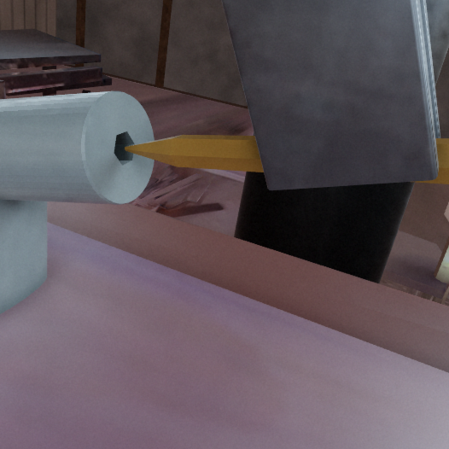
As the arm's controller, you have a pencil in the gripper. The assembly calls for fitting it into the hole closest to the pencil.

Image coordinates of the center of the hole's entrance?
[124, 148]

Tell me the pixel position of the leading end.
[126, 148]

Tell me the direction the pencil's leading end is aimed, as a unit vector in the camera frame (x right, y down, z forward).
[-0.88, -0.05, 0.47]

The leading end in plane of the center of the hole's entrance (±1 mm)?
yes

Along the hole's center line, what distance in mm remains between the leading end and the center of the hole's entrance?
0.4 mm

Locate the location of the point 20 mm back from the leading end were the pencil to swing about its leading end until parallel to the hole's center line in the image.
[214, 147]

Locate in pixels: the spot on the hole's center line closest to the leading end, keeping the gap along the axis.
[126, 148]

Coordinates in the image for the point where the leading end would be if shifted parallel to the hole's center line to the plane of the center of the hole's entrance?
[124, 148]

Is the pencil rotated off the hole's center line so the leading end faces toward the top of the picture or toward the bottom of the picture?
up

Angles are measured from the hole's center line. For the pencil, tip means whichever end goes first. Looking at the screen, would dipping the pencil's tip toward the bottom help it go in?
Yes

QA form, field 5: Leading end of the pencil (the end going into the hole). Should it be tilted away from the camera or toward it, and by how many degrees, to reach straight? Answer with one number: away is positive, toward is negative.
-8.9°
